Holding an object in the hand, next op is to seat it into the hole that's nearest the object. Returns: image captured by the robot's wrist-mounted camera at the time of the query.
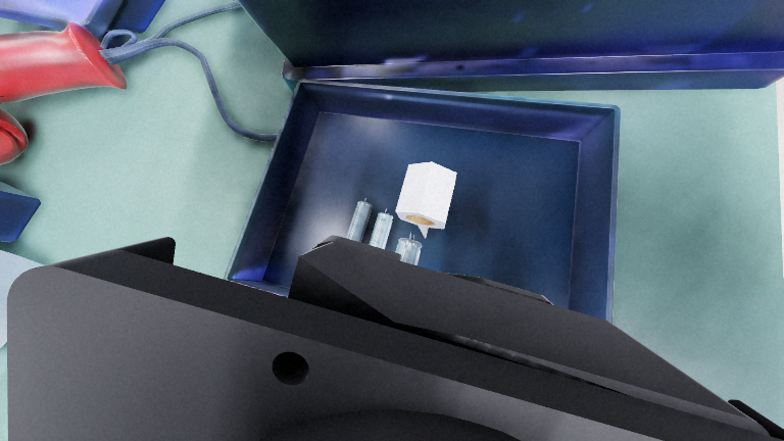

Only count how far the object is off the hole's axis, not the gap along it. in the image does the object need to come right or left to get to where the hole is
right
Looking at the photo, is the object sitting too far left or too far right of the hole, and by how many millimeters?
Too far left, 2 mm
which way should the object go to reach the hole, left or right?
right
